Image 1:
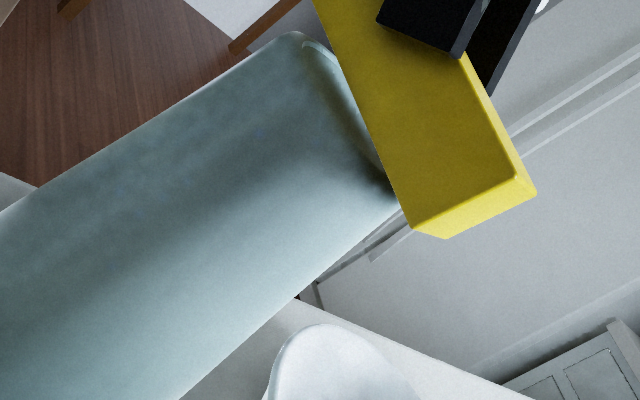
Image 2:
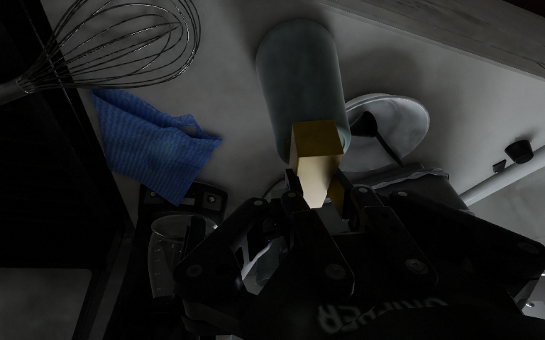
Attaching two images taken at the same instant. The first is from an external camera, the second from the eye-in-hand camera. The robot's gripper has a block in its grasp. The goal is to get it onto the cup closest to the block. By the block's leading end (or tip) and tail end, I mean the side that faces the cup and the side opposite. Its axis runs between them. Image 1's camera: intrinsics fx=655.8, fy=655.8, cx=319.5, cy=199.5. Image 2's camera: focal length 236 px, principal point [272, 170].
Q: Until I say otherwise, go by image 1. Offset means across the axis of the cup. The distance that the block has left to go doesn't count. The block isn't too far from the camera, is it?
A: No, it isn't.
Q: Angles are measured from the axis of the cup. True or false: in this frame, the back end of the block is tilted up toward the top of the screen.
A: False
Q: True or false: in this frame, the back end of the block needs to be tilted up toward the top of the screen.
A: True
